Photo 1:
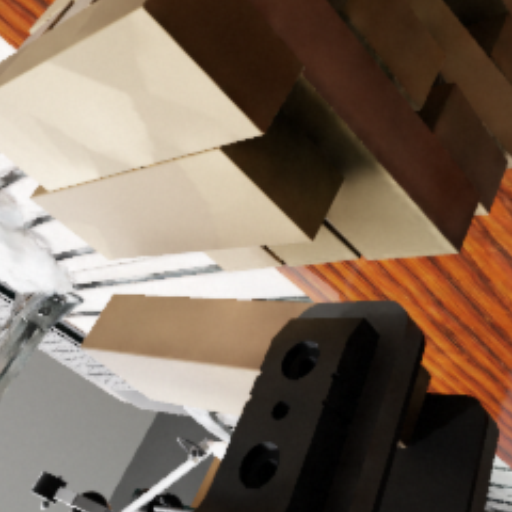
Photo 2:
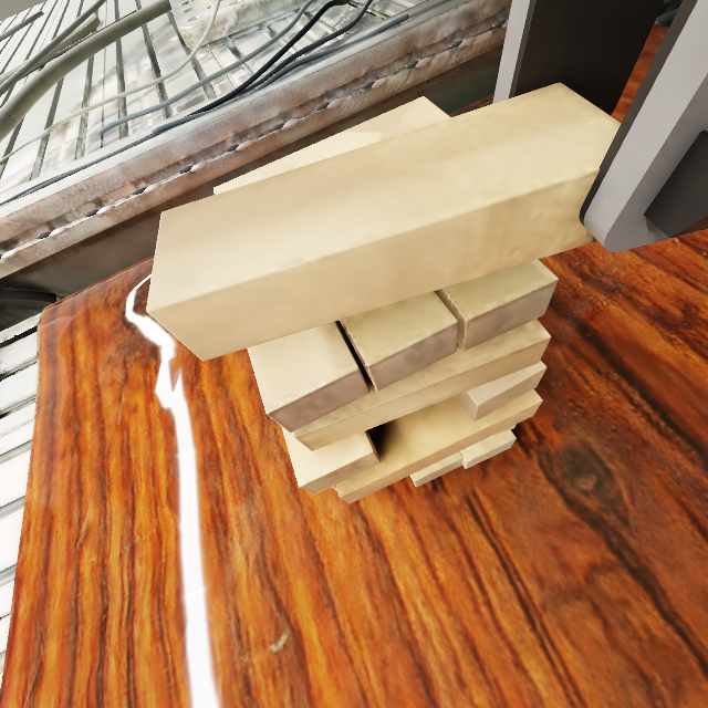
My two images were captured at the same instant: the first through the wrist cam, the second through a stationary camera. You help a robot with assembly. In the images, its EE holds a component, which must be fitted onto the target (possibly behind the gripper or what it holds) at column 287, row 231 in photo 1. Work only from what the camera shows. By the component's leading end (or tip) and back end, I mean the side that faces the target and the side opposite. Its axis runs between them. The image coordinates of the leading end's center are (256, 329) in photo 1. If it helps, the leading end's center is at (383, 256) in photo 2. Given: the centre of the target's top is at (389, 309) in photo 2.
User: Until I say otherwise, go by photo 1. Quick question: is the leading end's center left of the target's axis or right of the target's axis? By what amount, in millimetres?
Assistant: right, 4.0 mm

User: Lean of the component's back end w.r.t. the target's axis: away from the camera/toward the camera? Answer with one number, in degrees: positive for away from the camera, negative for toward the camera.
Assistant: -1

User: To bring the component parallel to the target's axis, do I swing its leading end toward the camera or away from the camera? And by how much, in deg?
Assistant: toward, 1°

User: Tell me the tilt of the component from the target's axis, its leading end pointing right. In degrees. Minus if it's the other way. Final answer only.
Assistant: -1

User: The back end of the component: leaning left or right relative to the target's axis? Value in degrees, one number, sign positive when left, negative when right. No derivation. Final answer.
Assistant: -1

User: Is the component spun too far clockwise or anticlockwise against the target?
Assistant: clockwise

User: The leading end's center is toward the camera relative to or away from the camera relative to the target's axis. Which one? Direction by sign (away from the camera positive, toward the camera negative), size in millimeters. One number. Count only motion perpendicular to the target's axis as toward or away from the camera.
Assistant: 2.6

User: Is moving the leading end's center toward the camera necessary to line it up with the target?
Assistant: yes
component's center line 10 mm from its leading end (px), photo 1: (236, 371)
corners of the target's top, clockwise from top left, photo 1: (214, 200), (292, 190), (361, 264), (282, 266)
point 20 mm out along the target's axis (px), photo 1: (247, 307)
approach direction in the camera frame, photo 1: [0.39, -0.79, 0.47]
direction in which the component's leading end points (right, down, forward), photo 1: [0.37, -0.79, 0.49]
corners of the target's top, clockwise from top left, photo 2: (330, 294), (416, 260), (458, 328), (358, 367)
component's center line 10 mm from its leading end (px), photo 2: (376, 211)
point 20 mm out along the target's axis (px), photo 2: (376, 251)
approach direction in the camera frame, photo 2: [0.22, 0.50, 0.84]
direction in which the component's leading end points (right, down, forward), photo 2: [0.19, 0.51, 0.84]
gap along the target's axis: 22.5 mm
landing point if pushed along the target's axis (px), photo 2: (396, 322)
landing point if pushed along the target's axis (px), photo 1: (300, 244)

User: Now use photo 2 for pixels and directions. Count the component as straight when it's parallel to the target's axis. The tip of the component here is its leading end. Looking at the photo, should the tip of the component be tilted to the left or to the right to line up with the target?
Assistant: To the right.

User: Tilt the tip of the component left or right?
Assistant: Right

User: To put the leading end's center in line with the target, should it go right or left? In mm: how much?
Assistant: left, 1.2 mm

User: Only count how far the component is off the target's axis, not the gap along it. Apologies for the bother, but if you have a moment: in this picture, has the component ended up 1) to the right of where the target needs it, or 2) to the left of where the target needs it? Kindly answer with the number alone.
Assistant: 1
